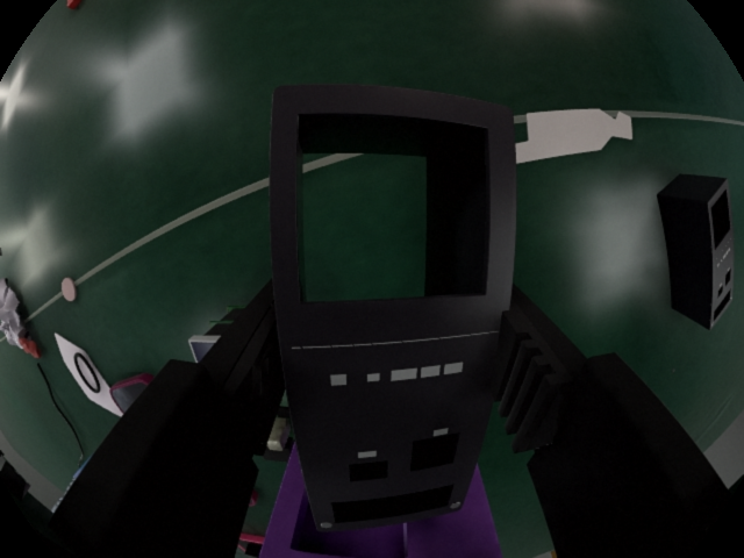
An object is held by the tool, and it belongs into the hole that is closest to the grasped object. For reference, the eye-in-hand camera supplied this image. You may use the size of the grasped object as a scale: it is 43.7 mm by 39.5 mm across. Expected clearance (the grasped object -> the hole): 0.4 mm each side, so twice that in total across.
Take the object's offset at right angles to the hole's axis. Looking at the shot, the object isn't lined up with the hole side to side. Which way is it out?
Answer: Right
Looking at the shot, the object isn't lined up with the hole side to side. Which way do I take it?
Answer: Left
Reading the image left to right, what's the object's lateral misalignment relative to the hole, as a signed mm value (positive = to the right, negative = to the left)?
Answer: +9.2 mm
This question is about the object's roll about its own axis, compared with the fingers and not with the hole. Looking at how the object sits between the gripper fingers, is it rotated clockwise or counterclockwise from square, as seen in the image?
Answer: Counterclockwise
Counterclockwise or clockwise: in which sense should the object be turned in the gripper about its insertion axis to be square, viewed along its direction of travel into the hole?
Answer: Clockwise
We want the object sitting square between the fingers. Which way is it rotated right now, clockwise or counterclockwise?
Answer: Right now it's rotated counterclockwise, by 10°.
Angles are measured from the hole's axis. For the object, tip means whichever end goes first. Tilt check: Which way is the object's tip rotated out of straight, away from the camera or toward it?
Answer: The tip is rotated 5° toward the camera.
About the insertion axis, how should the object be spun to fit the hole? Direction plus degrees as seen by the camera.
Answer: CW 11°
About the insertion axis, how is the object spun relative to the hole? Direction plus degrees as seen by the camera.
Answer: CCW 11°
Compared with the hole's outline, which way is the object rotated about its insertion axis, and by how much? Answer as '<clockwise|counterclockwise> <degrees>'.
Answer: counterclockwise 11
